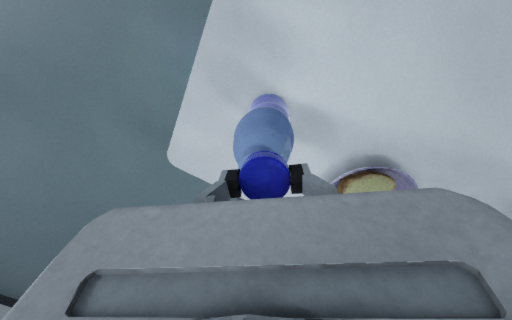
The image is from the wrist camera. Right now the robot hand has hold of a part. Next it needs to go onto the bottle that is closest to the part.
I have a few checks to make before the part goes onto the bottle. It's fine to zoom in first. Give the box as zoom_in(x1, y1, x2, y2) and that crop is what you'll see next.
zoom_in(210, 110, 320, 220)
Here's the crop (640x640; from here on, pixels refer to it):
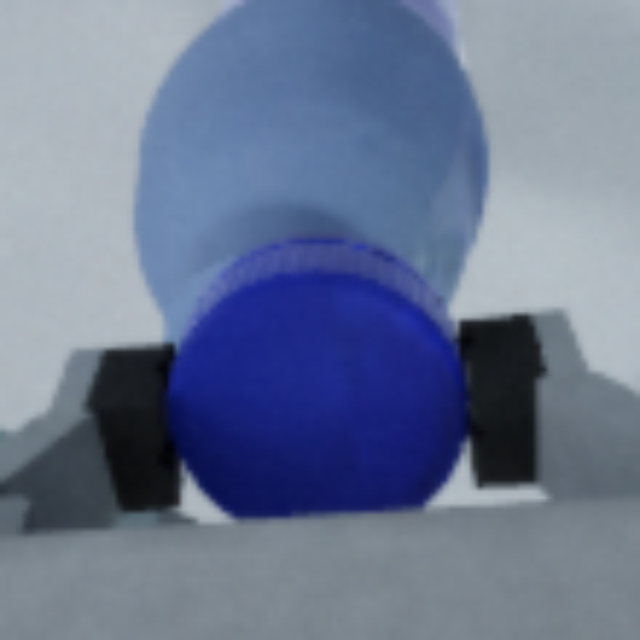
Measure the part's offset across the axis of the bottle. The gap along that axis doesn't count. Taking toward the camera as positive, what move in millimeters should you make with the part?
-2.1 mm
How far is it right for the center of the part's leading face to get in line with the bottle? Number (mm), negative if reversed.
-6.7
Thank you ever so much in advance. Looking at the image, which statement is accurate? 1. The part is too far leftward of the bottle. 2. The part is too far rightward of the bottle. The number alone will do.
2
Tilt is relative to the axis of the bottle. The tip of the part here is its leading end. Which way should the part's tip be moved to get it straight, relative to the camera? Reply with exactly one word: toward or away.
toward
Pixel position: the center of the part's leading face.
[319, 365]
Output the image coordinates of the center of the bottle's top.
[276, 355]
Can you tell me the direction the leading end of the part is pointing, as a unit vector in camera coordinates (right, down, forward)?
[0.08, -0.30, 0.95]
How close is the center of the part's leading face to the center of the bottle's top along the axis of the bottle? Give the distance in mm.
4.3 mm
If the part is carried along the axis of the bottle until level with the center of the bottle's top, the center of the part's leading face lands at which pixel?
[321, 350]
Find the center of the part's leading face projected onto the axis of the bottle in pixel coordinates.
[273, 370]
